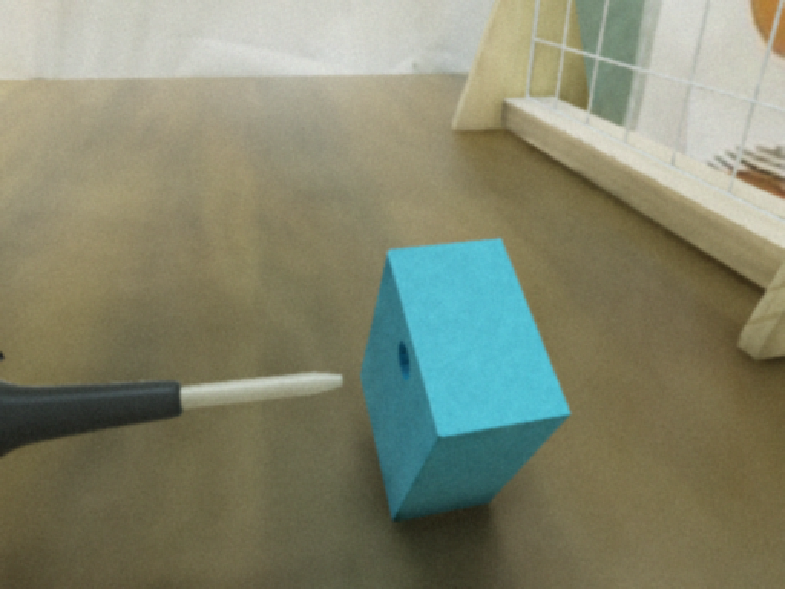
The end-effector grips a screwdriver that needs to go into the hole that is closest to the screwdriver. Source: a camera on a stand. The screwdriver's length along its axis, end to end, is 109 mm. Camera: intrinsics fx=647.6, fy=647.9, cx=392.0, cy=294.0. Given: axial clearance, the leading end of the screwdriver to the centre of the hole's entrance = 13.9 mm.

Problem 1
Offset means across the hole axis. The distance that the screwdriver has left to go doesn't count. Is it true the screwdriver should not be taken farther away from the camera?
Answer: Yes

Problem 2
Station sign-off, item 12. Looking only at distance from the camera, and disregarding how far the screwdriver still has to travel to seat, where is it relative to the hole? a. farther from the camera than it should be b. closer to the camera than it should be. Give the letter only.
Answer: a

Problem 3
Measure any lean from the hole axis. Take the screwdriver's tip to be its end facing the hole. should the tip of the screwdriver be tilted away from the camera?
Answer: yes
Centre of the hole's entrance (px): (403, 360)
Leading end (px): (342, 380)
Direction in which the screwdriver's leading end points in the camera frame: [0.98, -0.09, 0.16]
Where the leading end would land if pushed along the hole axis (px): (402, 371)
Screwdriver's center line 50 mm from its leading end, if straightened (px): (99, 415)
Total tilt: 5°
